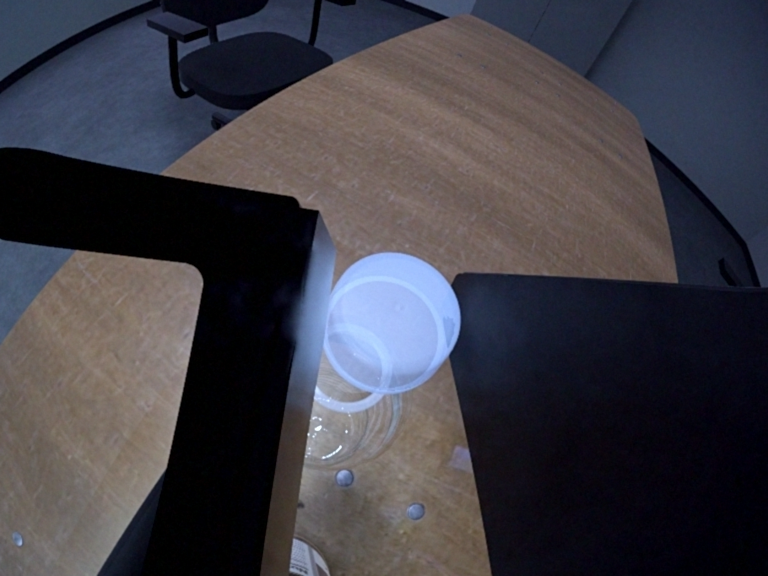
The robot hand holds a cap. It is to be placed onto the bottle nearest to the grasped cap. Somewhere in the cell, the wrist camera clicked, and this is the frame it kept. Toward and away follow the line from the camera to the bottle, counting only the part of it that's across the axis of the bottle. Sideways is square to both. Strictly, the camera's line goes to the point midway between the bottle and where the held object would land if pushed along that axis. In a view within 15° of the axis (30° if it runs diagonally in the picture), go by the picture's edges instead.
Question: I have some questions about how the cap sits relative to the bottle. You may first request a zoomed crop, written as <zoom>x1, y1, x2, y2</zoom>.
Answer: <zoom>230, 240, 460, 470</zoom>
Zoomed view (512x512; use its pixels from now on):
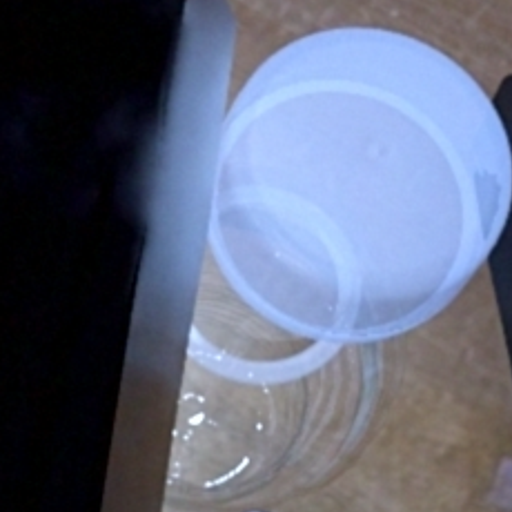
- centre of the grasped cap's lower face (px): [343, 204]
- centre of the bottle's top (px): [260, 279]
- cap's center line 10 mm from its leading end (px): [367, 168]
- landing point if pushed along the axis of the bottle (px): [283, 296]

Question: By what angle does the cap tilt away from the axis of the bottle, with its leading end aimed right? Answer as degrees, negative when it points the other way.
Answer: 0

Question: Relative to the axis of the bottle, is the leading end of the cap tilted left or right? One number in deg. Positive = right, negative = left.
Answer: 0
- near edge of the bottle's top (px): [207, 368]
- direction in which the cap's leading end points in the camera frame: [-0.21, 0.43, 0.88]

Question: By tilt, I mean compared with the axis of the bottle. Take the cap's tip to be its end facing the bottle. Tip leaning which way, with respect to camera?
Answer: Away from the camera.

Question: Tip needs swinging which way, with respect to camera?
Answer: Toward the camera.
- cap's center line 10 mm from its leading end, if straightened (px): [371, 162]

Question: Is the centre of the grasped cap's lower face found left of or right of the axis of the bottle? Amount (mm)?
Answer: right, 3.9 mm

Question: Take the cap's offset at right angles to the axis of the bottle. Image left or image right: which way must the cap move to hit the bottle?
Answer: Image left

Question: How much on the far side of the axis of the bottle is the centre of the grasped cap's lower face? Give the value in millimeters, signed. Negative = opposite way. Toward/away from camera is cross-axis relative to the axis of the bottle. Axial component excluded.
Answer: -0.5
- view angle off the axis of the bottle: 19°
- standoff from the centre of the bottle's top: 35.0 mm
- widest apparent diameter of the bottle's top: 211 px
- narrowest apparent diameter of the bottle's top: 197 px
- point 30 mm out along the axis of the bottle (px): [302, 199]
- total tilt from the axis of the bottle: 4°
